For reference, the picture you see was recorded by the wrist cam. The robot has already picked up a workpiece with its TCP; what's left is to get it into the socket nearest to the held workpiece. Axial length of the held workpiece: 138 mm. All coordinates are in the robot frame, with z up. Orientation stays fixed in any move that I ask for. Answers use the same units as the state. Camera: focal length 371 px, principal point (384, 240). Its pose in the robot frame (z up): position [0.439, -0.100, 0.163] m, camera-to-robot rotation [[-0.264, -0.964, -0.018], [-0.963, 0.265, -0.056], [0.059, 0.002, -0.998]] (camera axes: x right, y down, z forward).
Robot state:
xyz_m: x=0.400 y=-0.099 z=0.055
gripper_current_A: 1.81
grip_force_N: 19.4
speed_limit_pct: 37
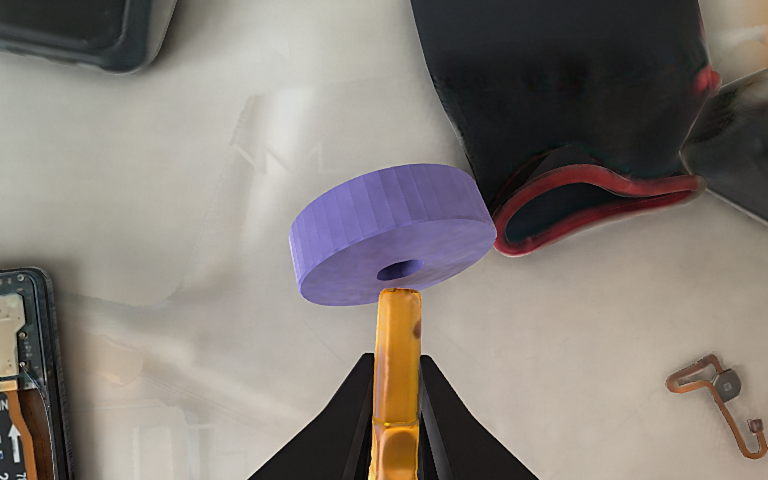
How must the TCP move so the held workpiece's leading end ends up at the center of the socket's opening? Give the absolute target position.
x=0.406 y=-0.100 z=0.062
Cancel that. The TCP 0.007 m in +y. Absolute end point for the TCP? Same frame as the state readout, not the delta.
x=0.400 y=-0.092 z=0.055
